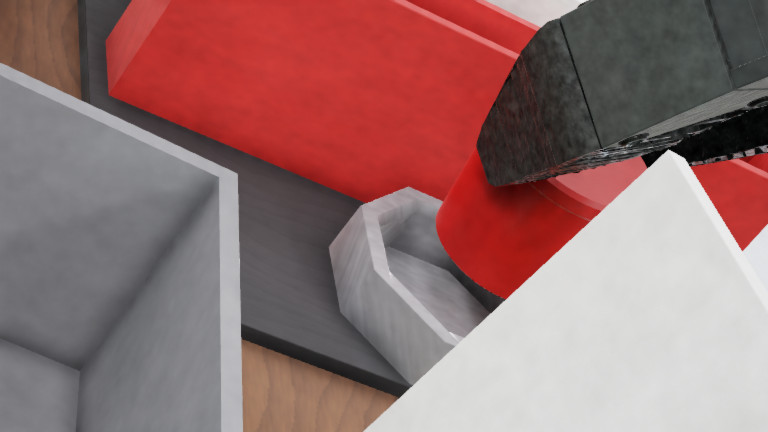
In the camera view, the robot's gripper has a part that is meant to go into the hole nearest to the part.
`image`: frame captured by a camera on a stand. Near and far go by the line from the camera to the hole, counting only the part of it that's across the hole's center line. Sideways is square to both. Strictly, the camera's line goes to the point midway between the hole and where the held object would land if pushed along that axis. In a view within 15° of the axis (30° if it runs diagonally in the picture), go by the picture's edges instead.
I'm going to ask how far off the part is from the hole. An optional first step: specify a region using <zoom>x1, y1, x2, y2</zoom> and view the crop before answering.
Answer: <zoom>310, 112, 630, 432</zoom>
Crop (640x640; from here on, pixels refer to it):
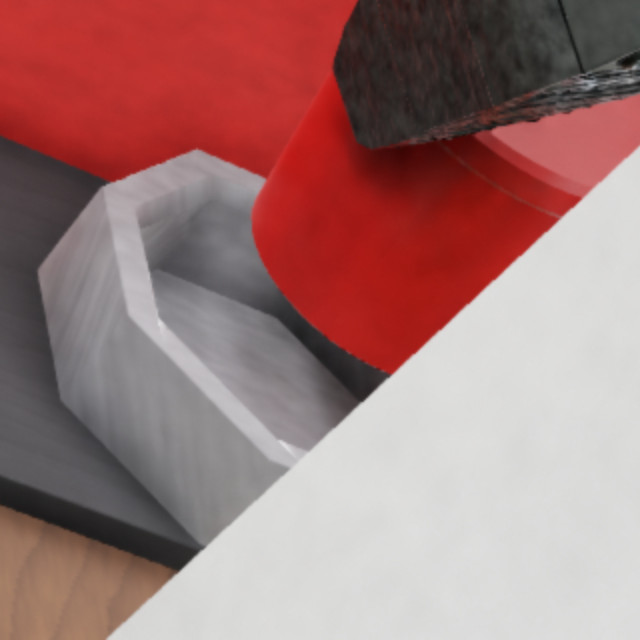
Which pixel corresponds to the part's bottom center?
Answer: (371, 280)
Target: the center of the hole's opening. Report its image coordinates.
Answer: (311, 329)
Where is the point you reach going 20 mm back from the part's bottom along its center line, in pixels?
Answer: (468, 157)
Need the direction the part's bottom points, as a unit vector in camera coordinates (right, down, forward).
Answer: [-0.50, 0.69, 0.52]
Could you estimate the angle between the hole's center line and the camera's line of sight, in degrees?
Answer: 62°
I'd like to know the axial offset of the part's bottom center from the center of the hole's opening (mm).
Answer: 10.3 mm
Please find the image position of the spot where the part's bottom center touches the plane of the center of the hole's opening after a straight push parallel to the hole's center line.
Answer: (320, 342)
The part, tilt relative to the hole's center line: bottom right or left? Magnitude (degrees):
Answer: right, 1°
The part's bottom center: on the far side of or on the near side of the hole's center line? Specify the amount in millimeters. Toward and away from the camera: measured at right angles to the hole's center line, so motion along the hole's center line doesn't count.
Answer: near side, 1.0 mm
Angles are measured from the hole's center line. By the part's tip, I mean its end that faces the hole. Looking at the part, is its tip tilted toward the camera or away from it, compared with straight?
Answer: away
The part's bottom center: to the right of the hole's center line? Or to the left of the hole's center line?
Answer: right
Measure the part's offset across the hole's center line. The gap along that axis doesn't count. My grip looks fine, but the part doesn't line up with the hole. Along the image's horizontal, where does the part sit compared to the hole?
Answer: To the right of it.
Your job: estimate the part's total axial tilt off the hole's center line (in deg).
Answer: 3°
